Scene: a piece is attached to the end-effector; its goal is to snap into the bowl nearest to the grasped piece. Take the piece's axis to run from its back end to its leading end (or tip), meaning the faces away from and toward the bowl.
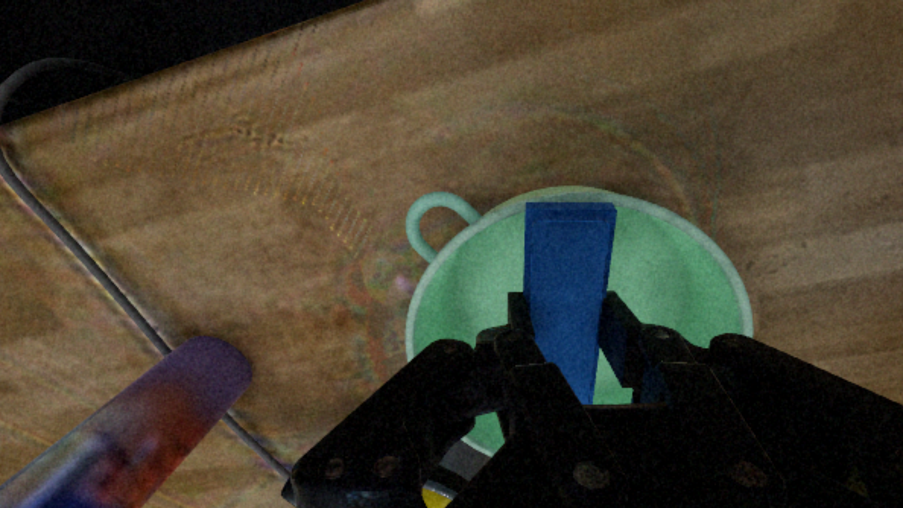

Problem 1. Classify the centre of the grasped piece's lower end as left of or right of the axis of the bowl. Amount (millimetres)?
2 mm left
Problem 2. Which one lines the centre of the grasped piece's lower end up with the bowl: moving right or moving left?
Right
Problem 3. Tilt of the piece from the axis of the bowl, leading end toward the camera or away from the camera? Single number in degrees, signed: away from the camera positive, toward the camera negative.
0
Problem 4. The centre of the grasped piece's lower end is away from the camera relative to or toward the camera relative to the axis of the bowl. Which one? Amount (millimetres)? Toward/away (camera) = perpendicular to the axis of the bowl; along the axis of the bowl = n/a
28 mm toward
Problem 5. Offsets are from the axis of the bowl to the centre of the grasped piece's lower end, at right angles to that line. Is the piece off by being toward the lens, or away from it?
Toward the lens, 28 mm.
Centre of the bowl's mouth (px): (571, 360)
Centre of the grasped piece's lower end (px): (560, 312)
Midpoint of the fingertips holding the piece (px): (559, 312)
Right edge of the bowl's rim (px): (745, 341)
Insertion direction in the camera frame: [0.09, -0.44, 0.89]
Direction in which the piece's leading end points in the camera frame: [0.09, -0.44, 0.89]
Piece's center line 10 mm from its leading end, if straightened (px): (562, 325)
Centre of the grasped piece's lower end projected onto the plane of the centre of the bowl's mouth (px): (559, 308)
